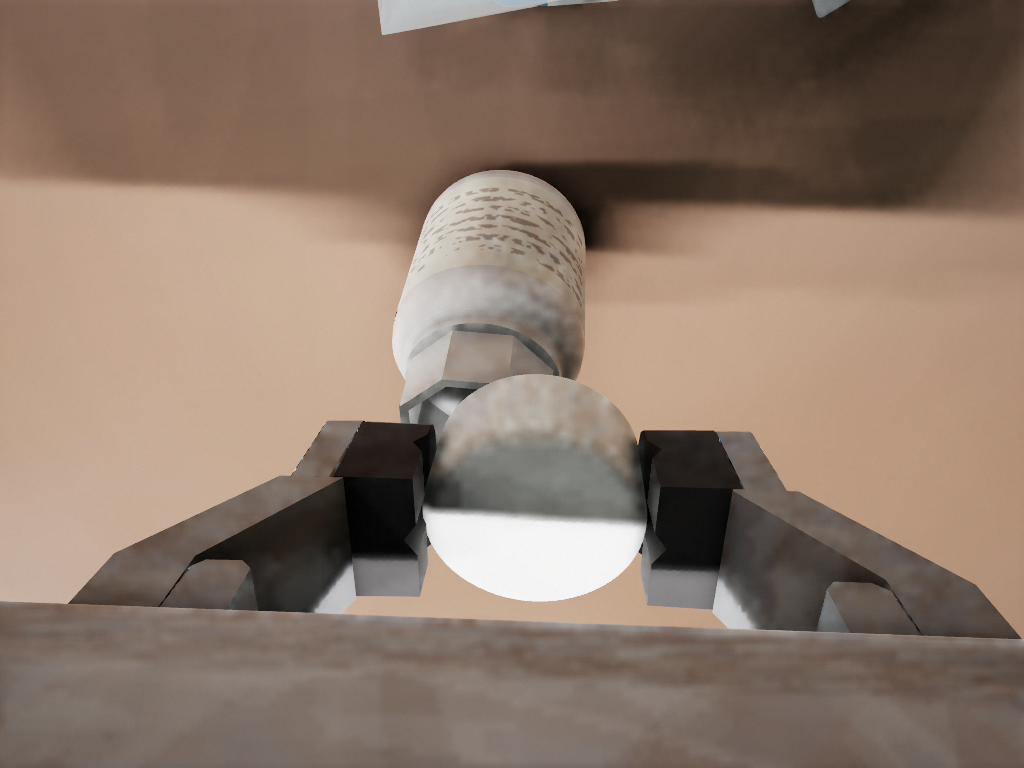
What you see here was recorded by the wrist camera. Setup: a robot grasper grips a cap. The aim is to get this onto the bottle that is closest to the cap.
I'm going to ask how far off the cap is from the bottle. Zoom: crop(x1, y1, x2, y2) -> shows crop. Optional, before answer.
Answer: crop(320, 270, 760, 710)
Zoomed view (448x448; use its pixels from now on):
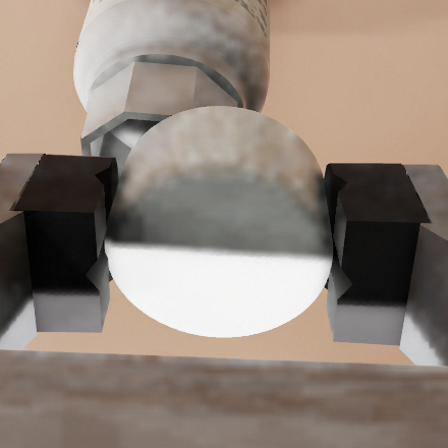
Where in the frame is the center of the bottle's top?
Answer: (157, 167)
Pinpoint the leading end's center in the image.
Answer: (221, 193)
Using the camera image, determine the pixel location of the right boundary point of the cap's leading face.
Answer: (323, 206)
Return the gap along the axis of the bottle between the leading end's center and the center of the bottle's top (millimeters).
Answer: 4.1 mm
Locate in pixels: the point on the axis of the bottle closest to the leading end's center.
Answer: (154, 188)
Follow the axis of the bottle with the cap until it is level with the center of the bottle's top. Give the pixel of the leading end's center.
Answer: (223, 171)
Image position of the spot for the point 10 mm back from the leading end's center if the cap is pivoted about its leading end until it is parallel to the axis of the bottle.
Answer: (218, 252)
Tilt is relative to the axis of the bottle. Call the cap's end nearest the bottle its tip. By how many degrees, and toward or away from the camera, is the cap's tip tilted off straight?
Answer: 15 degrees, away from the camera.
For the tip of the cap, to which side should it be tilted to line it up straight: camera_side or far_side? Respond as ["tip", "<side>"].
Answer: ["tip", "camera_side"]
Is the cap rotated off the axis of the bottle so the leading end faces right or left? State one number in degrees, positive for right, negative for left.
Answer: 1
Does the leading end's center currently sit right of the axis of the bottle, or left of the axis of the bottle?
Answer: Right
